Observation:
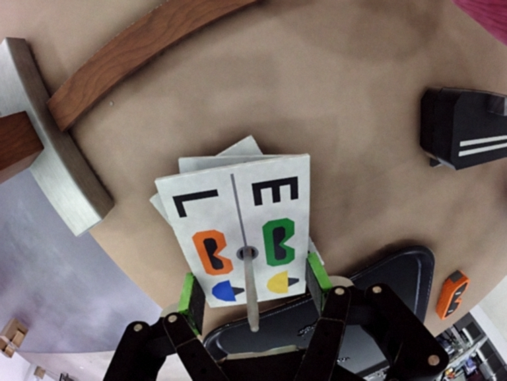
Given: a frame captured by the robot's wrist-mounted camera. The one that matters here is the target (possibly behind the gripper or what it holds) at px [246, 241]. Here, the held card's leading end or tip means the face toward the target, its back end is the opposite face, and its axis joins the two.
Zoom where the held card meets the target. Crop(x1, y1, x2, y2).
crop(110, 60, 400, 350)
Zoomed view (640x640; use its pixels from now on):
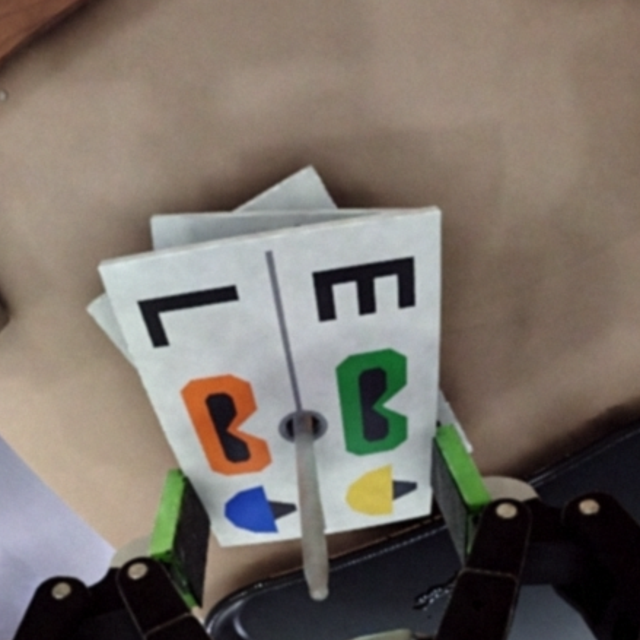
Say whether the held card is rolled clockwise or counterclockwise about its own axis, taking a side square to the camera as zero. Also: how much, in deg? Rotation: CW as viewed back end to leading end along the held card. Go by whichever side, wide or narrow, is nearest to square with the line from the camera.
3° counterclockwise
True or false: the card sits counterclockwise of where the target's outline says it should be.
True.
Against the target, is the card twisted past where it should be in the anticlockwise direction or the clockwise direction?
anticlockwise
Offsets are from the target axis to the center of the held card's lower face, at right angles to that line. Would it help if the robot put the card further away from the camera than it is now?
Yes
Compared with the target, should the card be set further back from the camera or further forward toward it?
Further back
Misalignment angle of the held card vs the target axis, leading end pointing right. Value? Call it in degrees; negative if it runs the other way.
-1
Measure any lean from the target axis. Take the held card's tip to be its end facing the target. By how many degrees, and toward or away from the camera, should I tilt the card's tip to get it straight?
7 degrees, away from the camera.
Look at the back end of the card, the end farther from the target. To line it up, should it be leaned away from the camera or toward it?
Toward it
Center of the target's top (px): (300, 399)
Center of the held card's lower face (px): (302, 418)
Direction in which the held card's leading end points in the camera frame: [-0.11, -0.52, 0.85]
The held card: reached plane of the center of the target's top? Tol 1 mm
No
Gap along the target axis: 1.2 cm
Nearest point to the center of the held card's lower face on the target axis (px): (302, 427)
